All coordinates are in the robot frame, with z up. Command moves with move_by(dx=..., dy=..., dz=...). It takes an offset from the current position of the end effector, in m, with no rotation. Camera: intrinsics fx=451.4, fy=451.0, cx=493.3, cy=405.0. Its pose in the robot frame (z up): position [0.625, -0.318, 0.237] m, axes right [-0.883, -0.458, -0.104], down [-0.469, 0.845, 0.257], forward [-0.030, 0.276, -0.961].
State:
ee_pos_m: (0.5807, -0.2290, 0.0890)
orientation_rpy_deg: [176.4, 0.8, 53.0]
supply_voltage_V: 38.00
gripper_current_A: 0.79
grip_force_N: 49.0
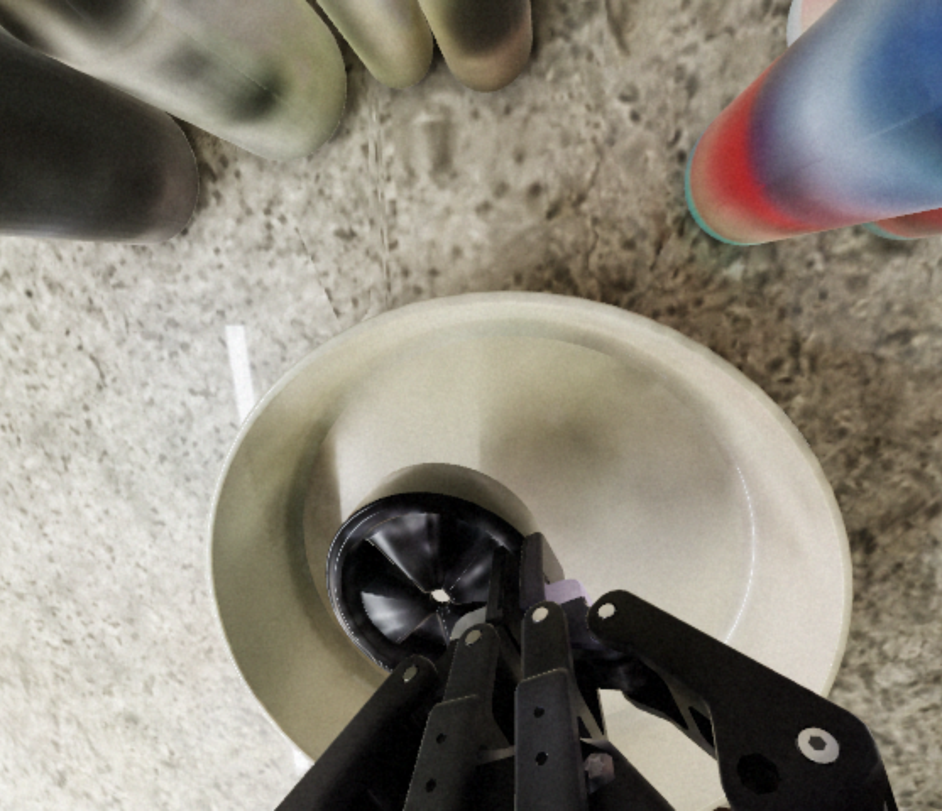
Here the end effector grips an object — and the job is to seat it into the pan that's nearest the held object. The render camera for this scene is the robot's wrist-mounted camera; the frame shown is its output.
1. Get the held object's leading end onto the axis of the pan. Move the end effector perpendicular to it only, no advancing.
move_by(dx=-0.0369, dy=0.0175, dz=0.0000)
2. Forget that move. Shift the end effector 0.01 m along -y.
move_by(dx=0.0000, dy=-0.0100, dz=0.0000)
